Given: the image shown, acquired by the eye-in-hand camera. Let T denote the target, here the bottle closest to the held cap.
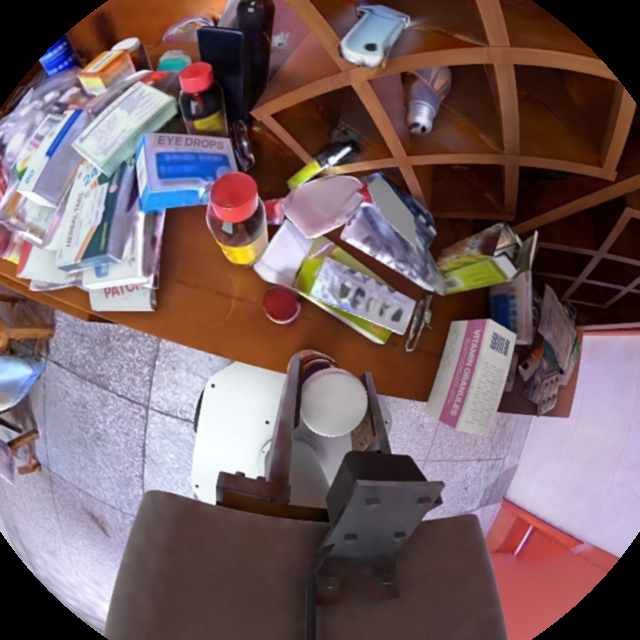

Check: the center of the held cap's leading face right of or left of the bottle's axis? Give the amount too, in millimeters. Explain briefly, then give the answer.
Leading end at (331, 400), bottle at (321, 383)
Gap along the axis ≈ 30.5 mm
Pushed straight on, it lands at (320, 388)
Its miss has a component of 1.3 px left
Scale that way ≈ 1.47 px/mm
Offset = 1.3 / 1.47 = 0.9 mm
Final answer: left, 0.9 mm
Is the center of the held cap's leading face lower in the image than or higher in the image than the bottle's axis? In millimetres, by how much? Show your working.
Leading end at (331, 400), bottle at (321, 383)
Gap along the axis ≈ 30.5 mm
Pushed straight on, it lands at (320, 388)
Its miss has a component of 5.3 px down in the image
Scale that way ≈ 1.45 px/mm
Offset = 5.3 / 1.45 = 3.7 mm
Final answer: lower, 3.7 mm
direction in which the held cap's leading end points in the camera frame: [-0.17, 0.01, 0.99]
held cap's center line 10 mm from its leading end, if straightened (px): (335, 404)
